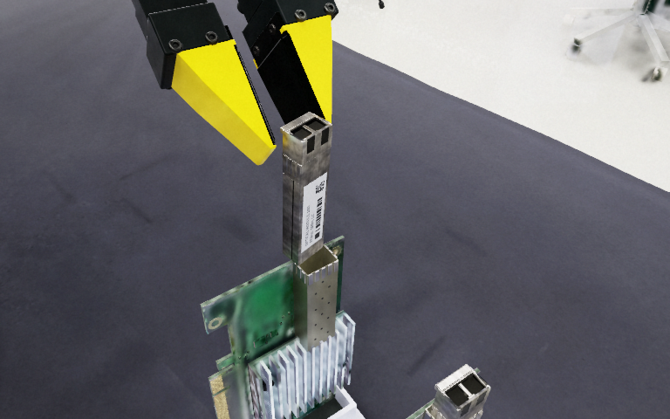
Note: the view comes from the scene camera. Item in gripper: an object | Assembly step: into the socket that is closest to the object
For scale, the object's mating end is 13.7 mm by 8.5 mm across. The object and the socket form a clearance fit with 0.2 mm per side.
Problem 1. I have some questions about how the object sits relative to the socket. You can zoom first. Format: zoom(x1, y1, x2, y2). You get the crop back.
zoom(200, 130, 390, 320)
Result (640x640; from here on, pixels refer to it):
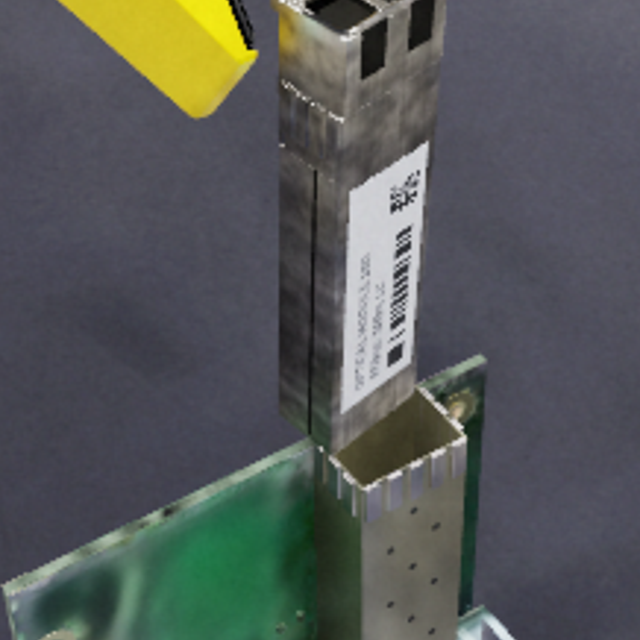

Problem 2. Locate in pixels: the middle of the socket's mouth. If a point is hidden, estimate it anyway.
(389, 435)

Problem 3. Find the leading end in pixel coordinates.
(346, 406)

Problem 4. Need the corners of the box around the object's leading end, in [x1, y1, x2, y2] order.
[275, 355, 416, 460]

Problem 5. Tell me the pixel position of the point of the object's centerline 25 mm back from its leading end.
(353, 243)

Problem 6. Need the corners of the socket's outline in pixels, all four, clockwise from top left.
(315, 435), (415, 386), (464, 436), (362, 488)

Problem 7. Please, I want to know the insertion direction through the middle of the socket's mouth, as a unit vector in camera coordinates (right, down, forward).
[-0.03, 0.75, 0.66]

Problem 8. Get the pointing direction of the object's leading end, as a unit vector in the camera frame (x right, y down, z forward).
[-0.07, 0.72, 0.69]

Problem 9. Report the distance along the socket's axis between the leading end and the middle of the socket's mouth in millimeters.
6 mm

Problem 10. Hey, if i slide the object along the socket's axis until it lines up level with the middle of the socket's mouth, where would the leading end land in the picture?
(346, 445)

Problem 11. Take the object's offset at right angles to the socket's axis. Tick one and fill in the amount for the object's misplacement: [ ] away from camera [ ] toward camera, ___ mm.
Toward camera, 1 mm

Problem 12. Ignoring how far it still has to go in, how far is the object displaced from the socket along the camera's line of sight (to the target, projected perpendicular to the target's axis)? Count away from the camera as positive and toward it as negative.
-1 mm

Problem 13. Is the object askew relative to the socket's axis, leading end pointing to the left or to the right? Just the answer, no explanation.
left

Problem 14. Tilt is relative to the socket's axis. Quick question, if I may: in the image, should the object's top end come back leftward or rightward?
It should come back 2° leftward.

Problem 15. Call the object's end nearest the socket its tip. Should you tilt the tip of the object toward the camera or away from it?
toward

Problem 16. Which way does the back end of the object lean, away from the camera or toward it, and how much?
Toward the camera, 3 degrees.

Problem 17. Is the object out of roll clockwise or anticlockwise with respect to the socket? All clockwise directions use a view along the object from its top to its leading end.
anticlockwise

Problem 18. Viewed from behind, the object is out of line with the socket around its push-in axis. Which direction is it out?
Counterclockwise

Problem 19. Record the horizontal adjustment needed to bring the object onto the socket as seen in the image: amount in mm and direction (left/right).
5 mm right

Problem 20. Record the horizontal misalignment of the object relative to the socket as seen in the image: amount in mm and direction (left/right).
5 mm left

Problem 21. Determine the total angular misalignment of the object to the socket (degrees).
3

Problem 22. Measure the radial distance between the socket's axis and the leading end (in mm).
5
